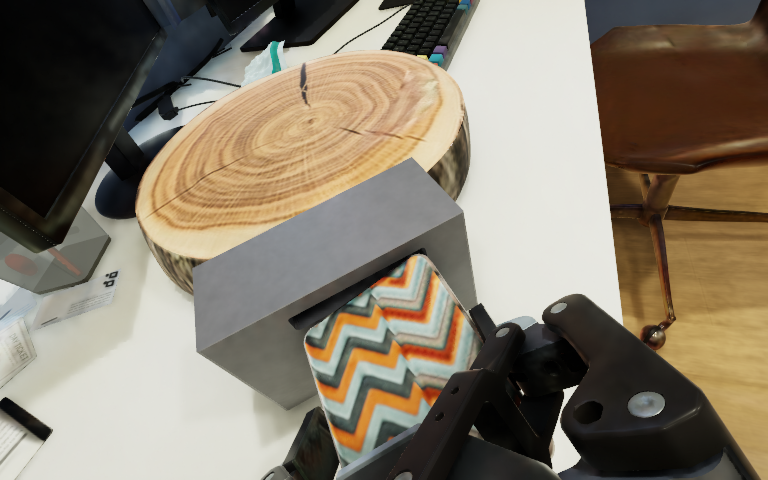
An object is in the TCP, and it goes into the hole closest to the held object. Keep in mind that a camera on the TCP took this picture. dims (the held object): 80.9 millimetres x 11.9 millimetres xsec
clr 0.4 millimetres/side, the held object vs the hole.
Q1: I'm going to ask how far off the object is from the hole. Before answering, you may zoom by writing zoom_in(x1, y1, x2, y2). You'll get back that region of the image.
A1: zoom_in(220, 220, 470, 470)
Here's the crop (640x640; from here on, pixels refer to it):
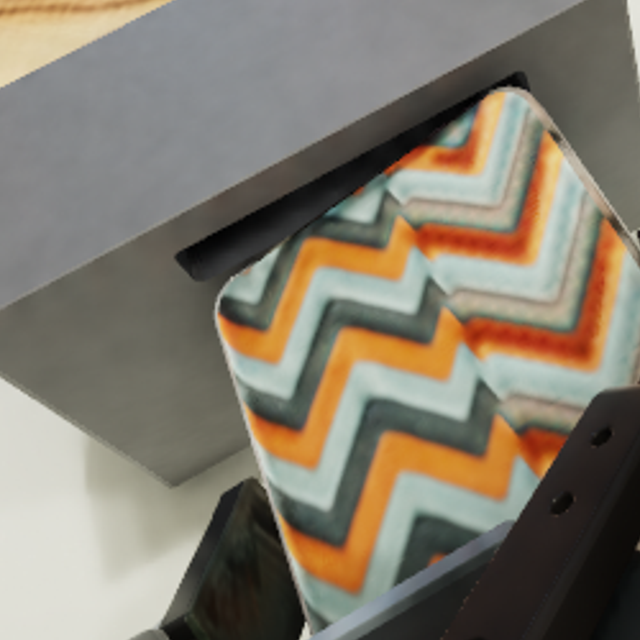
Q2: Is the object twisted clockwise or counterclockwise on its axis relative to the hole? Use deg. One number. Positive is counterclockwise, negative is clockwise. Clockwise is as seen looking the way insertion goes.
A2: 14
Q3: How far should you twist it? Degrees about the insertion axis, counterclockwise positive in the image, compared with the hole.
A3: -14
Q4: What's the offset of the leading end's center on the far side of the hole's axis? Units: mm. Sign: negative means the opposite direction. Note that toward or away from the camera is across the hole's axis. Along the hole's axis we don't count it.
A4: 2.9
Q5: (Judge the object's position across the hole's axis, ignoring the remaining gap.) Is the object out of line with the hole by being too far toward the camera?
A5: No
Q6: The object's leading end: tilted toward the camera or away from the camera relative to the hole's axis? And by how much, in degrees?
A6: toward, 4 degrees
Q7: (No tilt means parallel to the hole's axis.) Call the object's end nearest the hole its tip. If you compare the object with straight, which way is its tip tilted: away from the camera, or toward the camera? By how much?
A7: Toward the camera, 4 degrees
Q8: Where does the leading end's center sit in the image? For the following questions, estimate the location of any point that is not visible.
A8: [369, 194]
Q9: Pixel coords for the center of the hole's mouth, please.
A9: [360, 177]
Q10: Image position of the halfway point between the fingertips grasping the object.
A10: [474, 373]
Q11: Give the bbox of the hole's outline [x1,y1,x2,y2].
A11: [171, 67, 534, 284]
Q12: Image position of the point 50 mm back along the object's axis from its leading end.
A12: [471, 408]
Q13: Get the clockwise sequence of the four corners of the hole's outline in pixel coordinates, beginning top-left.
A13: [171, 255], [523, 67], [534, 104], [198, 284]
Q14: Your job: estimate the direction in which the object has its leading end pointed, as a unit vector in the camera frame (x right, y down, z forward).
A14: [-0.40, -0.66, 0.64]
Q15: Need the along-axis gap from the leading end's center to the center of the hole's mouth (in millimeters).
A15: 3.1 mm
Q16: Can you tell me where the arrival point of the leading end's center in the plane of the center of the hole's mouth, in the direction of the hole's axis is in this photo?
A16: [364, 184]
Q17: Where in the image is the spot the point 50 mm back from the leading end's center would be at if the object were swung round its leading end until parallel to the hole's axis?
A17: [470, 401]
